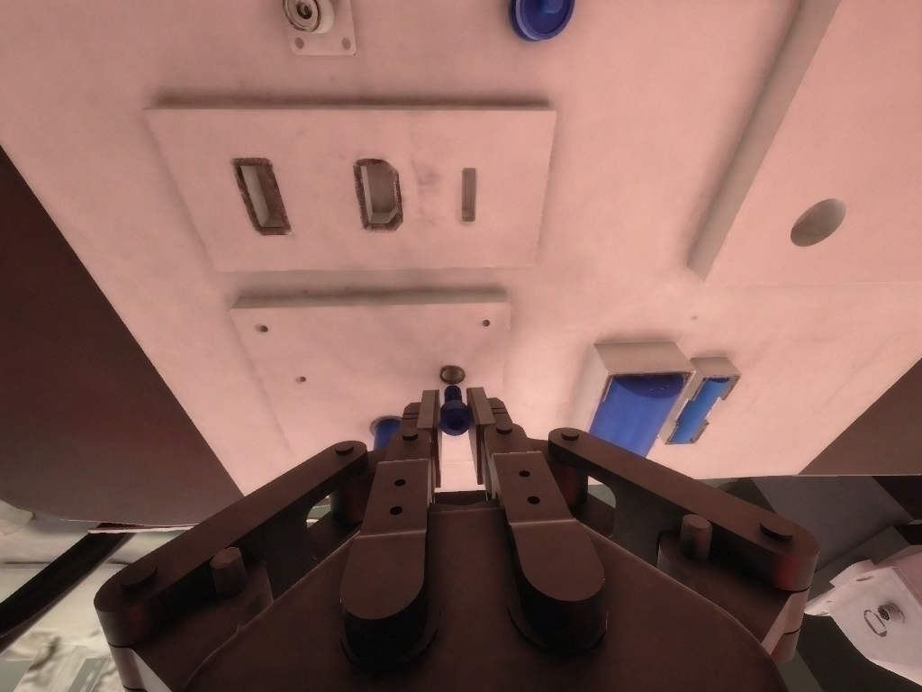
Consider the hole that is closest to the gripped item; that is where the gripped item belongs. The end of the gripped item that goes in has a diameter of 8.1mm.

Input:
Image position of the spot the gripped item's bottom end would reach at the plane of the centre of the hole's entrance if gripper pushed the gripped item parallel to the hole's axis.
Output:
[452, 388]
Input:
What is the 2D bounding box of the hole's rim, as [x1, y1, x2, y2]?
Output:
[442, 368, 461, 381]
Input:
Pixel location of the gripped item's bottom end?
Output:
[452, 392]
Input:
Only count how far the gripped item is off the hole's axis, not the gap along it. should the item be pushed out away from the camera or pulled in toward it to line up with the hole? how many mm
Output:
pulled in toward the camera, 8.8 mm
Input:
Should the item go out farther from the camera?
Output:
No
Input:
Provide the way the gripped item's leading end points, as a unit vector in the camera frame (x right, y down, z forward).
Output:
[-0.05, -0.31, 0.95]
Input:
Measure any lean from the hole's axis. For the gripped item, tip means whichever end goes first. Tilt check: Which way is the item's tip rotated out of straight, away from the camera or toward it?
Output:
The tip is rotated 21° away from the camera.
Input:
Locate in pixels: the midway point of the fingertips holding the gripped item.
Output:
[454, 417]
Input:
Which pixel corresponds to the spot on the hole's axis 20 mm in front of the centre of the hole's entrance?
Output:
[453, 408]
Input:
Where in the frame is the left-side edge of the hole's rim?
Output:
[442, 375]
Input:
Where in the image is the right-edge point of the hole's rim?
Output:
[461, 374]
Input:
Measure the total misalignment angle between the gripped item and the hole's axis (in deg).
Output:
22
